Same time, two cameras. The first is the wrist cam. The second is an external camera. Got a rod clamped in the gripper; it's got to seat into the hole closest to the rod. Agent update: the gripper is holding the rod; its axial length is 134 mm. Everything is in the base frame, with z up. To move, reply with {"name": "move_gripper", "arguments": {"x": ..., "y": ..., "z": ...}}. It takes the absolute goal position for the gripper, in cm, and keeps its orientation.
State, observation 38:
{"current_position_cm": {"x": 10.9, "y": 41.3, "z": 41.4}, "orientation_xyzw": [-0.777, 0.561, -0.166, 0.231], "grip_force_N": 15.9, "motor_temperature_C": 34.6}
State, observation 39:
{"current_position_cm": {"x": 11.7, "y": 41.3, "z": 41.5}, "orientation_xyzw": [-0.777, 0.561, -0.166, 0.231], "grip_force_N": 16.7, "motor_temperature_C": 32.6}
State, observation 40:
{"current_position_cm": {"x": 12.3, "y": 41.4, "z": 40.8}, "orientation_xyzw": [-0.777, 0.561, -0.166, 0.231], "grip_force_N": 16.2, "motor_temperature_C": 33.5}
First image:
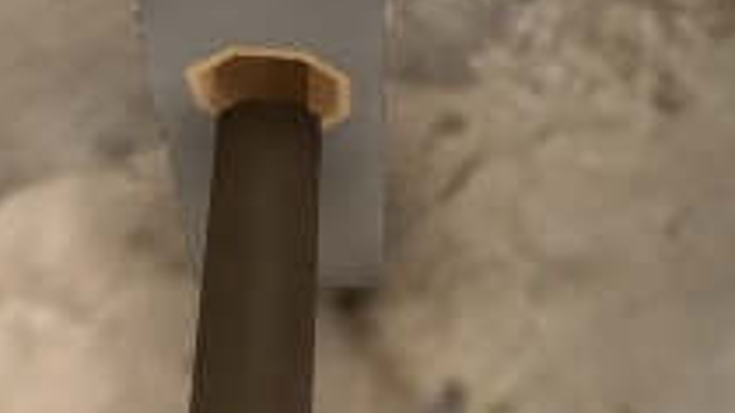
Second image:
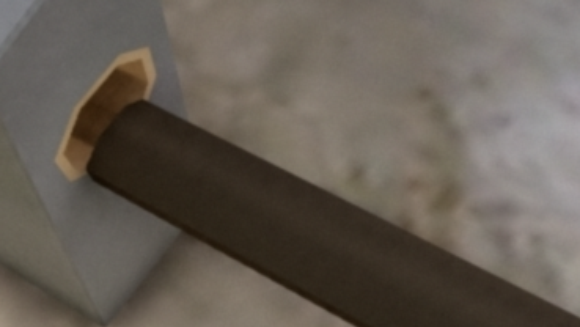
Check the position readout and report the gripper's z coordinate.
40.8 cm
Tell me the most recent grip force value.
16.2 N
